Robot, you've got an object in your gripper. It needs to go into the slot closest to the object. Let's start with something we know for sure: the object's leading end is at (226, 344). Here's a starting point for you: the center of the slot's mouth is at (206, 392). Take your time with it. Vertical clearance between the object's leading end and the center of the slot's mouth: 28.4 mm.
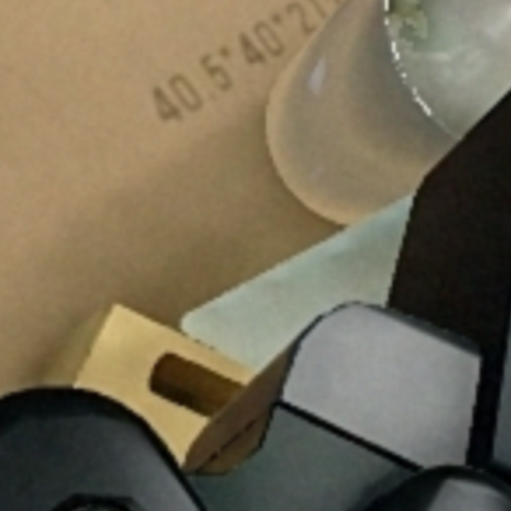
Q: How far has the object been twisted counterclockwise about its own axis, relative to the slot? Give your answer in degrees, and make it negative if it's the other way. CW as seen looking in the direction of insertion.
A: -3.1

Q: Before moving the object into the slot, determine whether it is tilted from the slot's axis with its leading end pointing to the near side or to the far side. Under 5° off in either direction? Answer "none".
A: none

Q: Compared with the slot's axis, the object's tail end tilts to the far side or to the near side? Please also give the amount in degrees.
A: 1.2° to the near side

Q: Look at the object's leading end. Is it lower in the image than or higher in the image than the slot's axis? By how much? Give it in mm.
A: 8.1 mm higher

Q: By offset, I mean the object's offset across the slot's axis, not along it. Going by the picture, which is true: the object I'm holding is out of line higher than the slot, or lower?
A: higher

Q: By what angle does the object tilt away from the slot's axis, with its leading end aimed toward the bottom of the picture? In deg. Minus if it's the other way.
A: 0.0

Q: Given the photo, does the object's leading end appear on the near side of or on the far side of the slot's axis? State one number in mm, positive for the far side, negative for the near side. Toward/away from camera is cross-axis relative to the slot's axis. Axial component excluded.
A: -3.0

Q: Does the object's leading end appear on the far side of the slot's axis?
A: no

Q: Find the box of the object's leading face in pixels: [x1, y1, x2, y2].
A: [176, 310, 274, 377]

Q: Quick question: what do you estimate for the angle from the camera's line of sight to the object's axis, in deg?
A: 17.7

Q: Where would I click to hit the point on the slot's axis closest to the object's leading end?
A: (250, 381)

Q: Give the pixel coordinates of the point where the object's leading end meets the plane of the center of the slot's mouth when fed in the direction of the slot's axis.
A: (185, 359)
